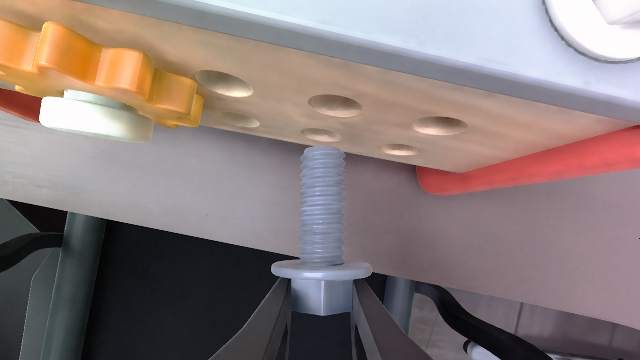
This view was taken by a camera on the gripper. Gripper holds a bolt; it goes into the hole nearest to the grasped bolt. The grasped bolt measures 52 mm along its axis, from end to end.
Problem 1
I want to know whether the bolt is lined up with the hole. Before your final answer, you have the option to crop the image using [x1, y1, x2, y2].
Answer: [200, 20, 470, 290]
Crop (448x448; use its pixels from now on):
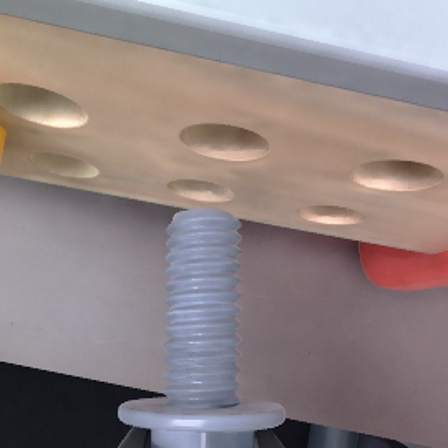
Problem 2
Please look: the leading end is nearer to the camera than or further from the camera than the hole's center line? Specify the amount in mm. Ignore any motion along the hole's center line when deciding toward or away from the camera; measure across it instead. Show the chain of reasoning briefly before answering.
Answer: Leading end at (206, 216), hole at (224, 143)
Gap along the axis ≈ 11.9 mm
Pushed straight in, it lands at (214, 163)
Its miss has a component of 21.5 px further from the camera
Scale that way ≈ 1.81 px/mm
Offset = 21.5 / 1.81 = 11.9 mm
Final answer: further, 11.9 mm
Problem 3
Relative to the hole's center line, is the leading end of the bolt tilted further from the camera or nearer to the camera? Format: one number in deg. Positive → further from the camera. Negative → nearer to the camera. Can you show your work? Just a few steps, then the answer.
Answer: If it were straight, the bolt would be seen about 76° from end-on
It's seen about 76° from end-on
Its tail end leans 76 - 76 = 0°
Final answer: 0
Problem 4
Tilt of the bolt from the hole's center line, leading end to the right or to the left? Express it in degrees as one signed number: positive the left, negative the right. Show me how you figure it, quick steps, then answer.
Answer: Leading end at (206, 216)
30 mm back along its center line: (204, 361)
If it were straight, that would be at (183, 359)
The difference has a component of 20.8 px to the right
At about 4.94 px/mm, that's 20.8 / 4.94 = 4.2 mm
Its tail end leans asin(4.2 / 30) = 8° that way, so its leading end points to the left
Final answer: 8
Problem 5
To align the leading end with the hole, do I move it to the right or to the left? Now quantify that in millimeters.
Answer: right, 1.2 mm
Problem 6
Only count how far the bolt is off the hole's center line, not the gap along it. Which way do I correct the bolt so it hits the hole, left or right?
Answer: right
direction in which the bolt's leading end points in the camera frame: [0.01, -0.99, 0.16]
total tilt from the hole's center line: 8°
